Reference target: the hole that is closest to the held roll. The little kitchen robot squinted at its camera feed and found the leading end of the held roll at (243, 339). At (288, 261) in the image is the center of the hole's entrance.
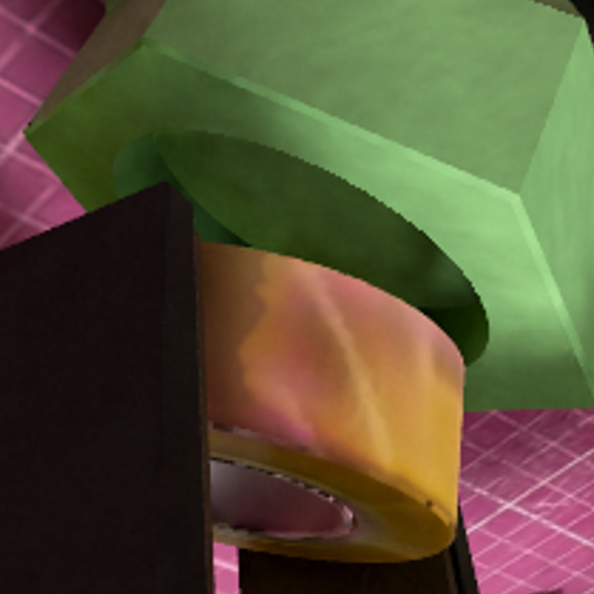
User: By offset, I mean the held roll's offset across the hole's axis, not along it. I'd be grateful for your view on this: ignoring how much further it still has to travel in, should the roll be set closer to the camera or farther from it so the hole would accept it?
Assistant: farther
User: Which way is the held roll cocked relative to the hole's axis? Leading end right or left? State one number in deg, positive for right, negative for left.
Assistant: -15
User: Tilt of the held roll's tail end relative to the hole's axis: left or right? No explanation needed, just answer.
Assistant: Right
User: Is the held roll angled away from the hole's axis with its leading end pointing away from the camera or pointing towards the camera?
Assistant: Away
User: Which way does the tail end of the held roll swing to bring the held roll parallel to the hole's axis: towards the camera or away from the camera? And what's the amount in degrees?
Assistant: 2° away
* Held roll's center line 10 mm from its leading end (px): (225, 434)
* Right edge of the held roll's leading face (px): (452, 391)
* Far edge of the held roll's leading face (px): (215, 399)
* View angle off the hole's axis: 66°
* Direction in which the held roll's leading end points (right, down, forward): [0.21, -0.80, 0.56]
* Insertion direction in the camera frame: [0.47, -0.73, 0.50]
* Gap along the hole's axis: 12.2 mm
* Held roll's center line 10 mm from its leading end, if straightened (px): (200, 425)
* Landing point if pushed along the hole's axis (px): (290, 244)
